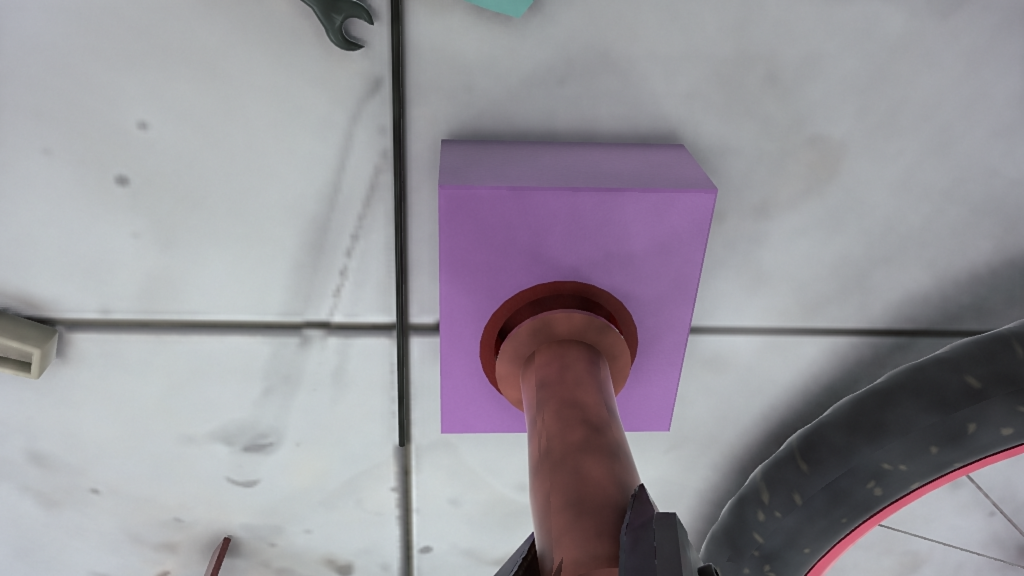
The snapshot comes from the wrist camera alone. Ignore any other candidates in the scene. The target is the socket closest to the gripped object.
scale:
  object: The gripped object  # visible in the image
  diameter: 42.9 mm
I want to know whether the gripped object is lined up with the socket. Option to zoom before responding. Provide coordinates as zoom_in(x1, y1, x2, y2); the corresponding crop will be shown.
zoom_in(390, 96, 870, 576)
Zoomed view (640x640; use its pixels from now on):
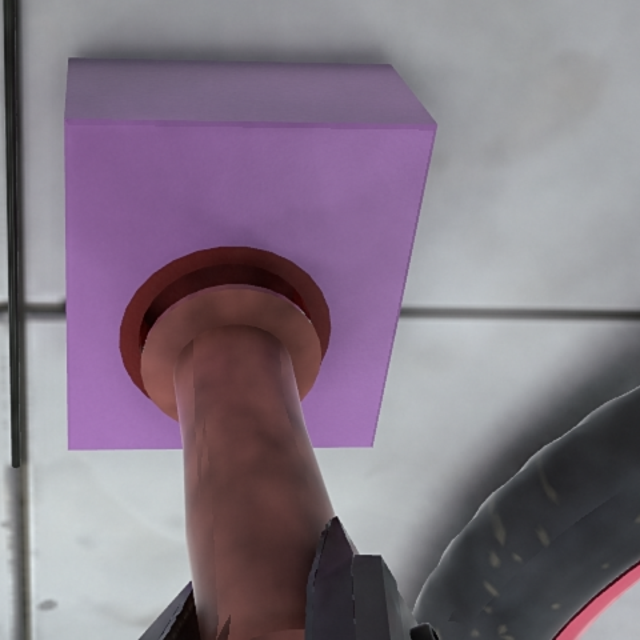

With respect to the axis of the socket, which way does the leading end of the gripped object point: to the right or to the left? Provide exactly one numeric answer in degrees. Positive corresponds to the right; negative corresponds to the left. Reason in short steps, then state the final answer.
Leading end at [229, 356]
50 mm back along its center line: [257, 514]
If it were straight, that would be at [260, 509]
The difference has a component of 3.6 px to the left
At about 5.11 px/mm, that's 3.6 / 5.11 = 0.7 mm
Its back end leans asin(0.7 / 50) = 1° that way, so its leading end points to the right
=> 1

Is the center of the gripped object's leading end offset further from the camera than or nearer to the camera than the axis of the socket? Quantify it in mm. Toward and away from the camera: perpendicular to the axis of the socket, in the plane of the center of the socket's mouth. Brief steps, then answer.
Leading end at [229, 356], socket at [225, 338]
Gap along the axis ≈ 12.3 mm
Pushed straight in, it lands at [223, 327]
Its miss has a component of 10.8 px nearer to the camera
Scale that way ≈ 3.22 px/mm
Offset = 10.8 / 3.22 = 3.4 mm
=> Nearer, 3.4 mm

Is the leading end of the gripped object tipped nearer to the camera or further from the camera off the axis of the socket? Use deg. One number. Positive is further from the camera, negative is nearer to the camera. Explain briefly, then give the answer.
If it were straight, the gripped object would be seen about 37° from end-on
It's seen about 39° from end-on
Its back end leans 39 - 37 = 2° further from the camera, so its leading end points nearer to the camera
=> -2

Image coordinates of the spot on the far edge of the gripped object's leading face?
[242, 421]

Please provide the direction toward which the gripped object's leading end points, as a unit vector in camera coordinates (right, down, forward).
[-0.05, -0.53, 0.85]

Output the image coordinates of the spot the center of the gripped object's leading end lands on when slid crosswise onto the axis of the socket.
[231, 367]
